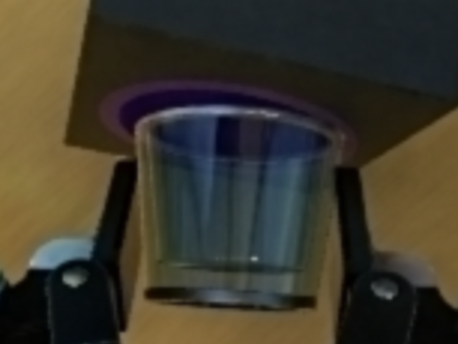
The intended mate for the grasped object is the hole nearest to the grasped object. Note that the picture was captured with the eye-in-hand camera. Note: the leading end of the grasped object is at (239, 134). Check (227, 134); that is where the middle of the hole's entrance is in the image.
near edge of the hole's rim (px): (232, 92)
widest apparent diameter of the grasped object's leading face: 209 px
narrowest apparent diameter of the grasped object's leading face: 51 px
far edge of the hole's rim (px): (223, 166)
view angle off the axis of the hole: 71 deg
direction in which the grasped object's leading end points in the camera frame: [0.06, -0.98, 0.20]
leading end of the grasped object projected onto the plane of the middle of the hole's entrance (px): (241, 122)
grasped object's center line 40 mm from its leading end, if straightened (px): (216, 302)
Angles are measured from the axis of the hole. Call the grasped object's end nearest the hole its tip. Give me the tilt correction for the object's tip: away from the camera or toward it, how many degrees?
Away from the camera, 5°
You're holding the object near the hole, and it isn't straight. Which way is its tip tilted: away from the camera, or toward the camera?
toward
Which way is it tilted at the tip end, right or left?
left
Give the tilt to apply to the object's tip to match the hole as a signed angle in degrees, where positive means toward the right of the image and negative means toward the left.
+5°
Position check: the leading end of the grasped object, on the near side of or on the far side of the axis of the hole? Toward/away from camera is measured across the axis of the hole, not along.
near side
